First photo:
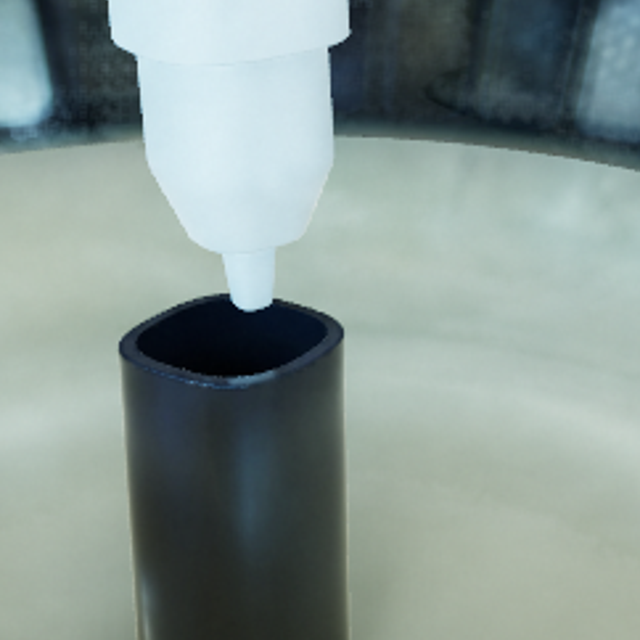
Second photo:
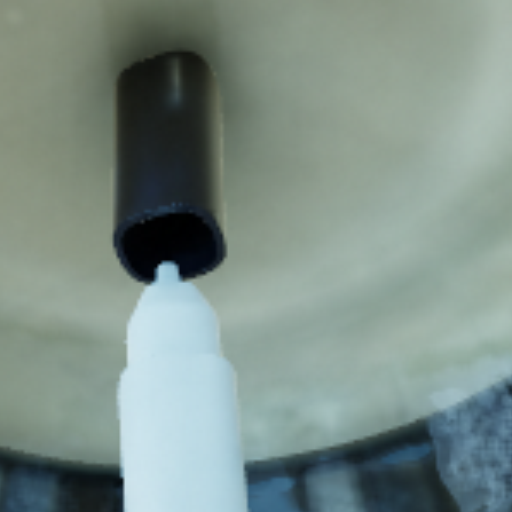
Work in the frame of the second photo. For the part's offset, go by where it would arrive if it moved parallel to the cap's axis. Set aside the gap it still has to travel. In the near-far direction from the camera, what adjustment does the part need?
Move it nearer the camera.
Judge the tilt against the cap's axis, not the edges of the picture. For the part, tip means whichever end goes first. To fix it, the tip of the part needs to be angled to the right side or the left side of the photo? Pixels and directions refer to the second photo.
It needs to be angled to the right side.
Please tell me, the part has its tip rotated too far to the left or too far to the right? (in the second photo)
Too far to the left.
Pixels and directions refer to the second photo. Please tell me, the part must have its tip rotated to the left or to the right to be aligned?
To the right.
